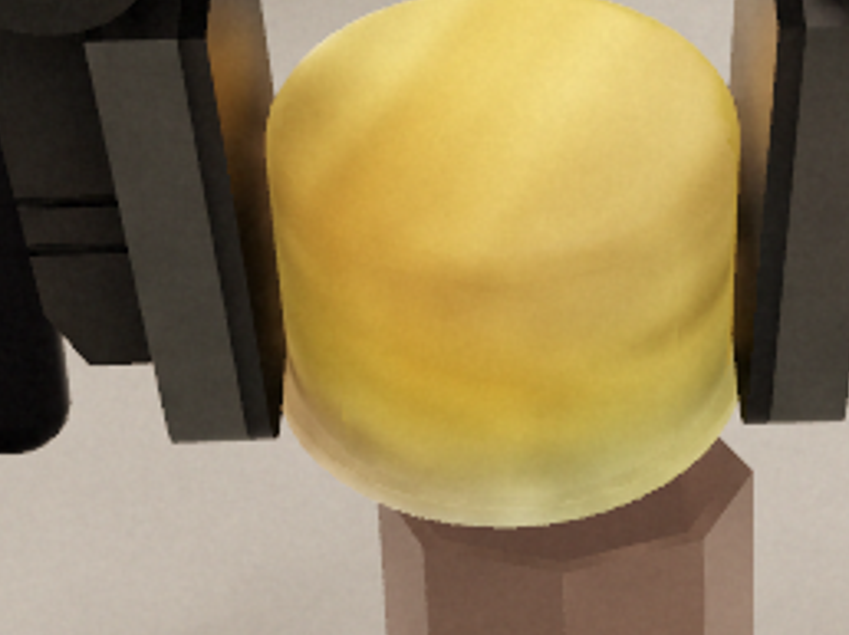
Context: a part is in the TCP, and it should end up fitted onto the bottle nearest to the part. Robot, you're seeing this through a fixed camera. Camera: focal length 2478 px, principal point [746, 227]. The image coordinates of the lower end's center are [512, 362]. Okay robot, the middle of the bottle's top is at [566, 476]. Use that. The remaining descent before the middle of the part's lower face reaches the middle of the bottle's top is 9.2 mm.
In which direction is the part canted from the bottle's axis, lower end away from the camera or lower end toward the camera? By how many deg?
Away, 16°
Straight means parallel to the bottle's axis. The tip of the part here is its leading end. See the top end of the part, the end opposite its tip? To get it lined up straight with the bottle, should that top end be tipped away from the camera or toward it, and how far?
Away from the camera, 16 degrees.
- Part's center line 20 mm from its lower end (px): [503, 133]
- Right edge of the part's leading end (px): [743, 353]
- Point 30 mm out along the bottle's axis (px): [553, 81]
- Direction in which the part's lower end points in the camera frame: [-0.03, 0.78, 0.63]
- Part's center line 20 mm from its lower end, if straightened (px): [501, 93]
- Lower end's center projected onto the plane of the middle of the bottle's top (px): [516, 477]
